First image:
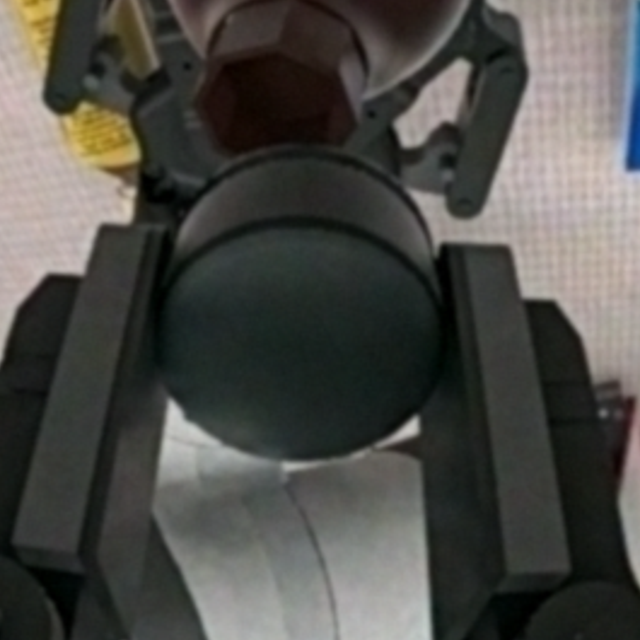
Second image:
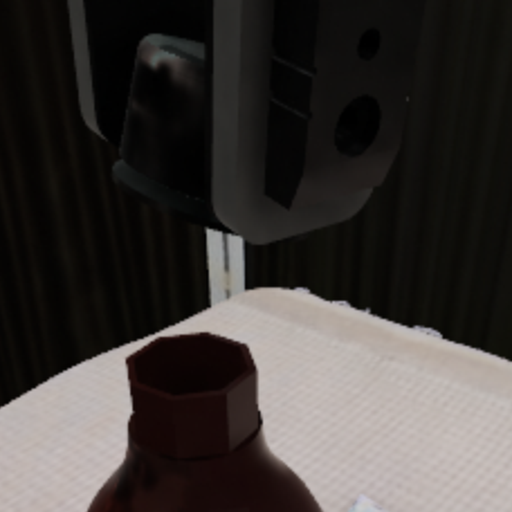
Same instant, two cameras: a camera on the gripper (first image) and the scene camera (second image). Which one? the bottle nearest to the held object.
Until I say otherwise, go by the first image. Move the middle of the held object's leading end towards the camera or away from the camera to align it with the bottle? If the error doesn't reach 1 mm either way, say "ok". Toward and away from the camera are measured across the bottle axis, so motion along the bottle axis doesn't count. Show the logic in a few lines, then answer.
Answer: The first image: leading end at (302, 267), bottle at (274, 113)
The second image: leading end at (213, 201), bottle at (190, 363)
Let g be the gap along the axis, d the offset away from the first image's camera, and s the offset to the right in the first image
s ≈ 7.2 mm
In the first image it looks 16.0 mm out along the axis: 0.61 g + 0.79 d - 0.04 s = 16.0
In the second image it looks 22.8 mm out along the axis: 0.86 g - 0.2 d - 0.47 s = 22.8
Solving: g = 29.9 mm, d = -2.5 mm
Final answer: Away
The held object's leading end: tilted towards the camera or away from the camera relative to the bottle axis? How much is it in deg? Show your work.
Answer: If it were straight, the held object would be seen about 48° from end-on
It's seen about 30° from end-on
Its rear end leans 48 - 30 = 18° towards the camera, so its leading end points away from the camera
Final answer: 18° away
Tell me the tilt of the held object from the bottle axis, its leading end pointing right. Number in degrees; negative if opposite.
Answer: -2
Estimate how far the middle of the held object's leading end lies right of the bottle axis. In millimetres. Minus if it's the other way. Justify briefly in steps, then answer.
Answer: Leading end at (302, 267), bottle at (274, 113)
Gap along the axis ≈ 29.8 mm
Pushed straight on, it lands at (327, 109)
Its miss has a component of 52.0 px right
Scale that way ≈ 7.19 px/mm
Offset = 52.0 / 7.19 = 7.2 mm
Final answer: +7.2
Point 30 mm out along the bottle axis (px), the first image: (236, 270)
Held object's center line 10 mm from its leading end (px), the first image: (300, 315)
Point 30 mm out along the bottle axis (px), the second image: (177, 188)
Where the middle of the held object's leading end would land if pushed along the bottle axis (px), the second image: (222, 378)
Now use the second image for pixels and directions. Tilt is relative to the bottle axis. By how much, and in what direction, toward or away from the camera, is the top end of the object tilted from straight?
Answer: 5° away from the camera
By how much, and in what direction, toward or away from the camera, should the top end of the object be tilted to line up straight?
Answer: 5° toward the camera
